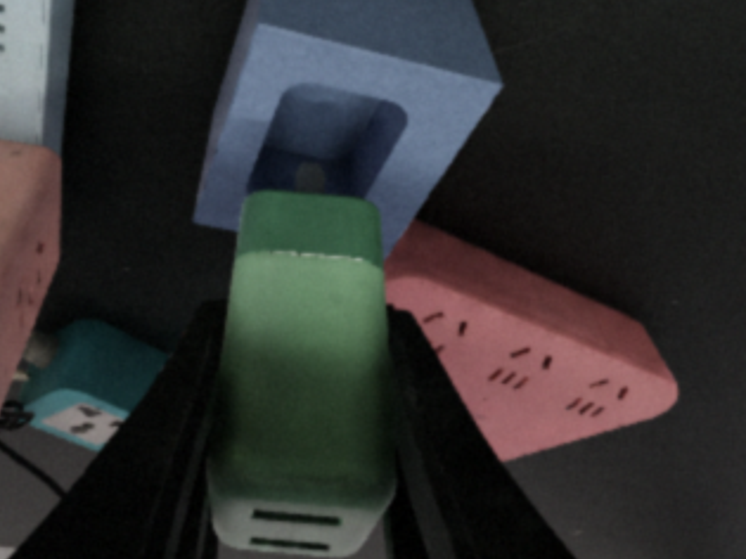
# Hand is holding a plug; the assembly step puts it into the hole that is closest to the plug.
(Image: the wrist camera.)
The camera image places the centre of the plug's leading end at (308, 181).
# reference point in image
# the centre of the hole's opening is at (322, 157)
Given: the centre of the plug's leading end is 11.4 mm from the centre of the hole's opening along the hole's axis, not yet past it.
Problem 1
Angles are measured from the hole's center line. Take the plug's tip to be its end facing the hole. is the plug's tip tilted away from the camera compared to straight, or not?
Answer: no

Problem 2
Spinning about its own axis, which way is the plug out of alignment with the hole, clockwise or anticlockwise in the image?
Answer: It's out anticlockwise.

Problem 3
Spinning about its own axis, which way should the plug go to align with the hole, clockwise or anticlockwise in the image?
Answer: It should go clockwise.

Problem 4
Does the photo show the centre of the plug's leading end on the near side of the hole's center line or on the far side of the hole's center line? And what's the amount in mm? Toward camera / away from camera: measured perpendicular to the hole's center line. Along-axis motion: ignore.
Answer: Near side, 5.1 mm

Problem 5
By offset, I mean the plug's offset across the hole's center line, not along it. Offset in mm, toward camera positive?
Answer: 5.1 mm

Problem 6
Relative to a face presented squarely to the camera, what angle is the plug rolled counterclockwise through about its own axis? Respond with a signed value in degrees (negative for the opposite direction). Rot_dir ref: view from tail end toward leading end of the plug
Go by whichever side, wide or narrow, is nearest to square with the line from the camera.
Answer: -3

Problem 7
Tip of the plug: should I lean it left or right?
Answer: Left.

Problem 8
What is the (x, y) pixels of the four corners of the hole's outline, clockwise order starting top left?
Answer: (288, 76), (417, 107), (350, 223), (240, 200)

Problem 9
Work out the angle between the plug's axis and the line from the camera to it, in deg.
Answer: 56°

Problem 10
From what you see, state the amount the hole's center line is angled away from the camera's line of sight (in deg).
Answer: 49°

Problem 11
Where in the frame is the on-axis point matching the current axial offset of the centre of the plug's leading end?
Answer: (322, 195)

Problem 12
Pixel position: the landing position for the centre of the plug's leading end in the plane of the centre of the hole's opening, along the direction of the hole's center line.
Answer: (309, 143)

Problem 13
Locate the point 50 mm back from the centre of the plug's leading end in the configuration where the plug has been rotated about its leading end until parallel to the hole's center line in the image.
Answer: (304, 435)

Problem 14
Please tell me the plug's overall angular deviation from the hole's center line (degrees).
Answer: 5°
